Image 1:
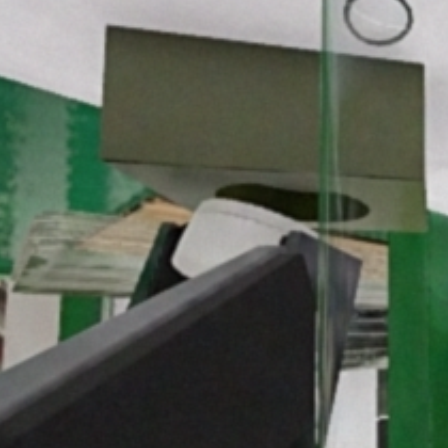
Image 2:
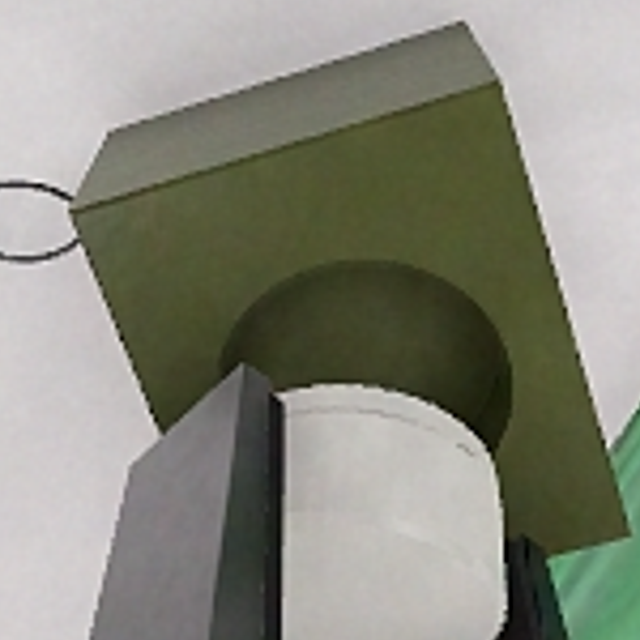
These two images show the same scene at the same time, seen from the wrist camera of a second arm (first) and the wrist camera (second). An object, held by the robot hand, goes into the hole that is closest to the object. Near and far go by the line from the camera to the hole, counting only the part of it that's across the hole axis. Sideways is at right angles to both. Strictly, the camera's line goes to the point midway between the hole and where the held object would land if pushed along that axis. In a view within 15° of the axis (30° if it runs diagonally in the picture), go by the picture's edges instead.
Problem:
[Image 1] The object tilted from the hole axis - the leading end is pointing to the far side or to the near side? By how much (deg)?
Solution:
Far side, 6 degrees
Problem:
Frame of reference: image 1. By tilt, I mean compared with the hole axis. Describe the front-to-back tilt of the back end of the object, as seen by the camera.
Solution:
Leaning toward the camera
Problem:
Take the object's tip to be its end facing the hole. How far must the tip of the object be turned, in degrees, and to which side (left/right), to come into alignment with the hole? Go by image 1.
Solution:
18 degrees, left
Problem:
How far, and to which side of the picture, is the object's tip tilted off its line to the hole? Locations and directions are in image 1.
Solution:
18° to the right
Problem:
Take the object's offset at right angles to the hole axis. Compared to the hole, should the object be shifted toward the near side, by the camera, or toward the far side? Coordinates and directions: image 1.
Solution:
Toward the far side, 2.3 mm.
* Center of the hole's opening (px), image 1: (297, 205)
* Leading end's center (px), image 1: (274, 234)
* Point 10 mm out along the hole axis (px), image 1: (297, 236)
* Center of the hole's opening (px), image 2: (363, 395)
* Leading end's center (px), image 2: (351, 478)
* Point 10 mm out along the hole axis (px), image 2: (367, 437)
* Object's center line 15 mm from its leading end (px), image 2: (346, 584)
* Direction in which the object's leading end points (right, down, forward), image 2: [0.10, -0.57, 0.82]
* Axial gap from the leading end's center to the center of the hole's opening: 10.3 mm
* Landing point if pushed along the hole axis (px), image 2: (348, 433)
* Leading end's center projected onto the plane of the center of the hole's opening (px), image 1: (275, 200)
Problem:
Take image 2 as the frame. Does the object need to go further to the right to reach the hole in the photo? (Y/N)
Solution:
Y
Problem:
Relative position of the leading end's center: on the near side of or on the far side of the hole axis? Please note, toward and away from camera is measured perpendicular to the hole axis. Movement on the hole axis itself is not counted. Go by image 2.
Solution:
Far side
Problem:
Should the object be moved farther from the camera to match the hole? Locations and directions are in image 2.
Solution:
No
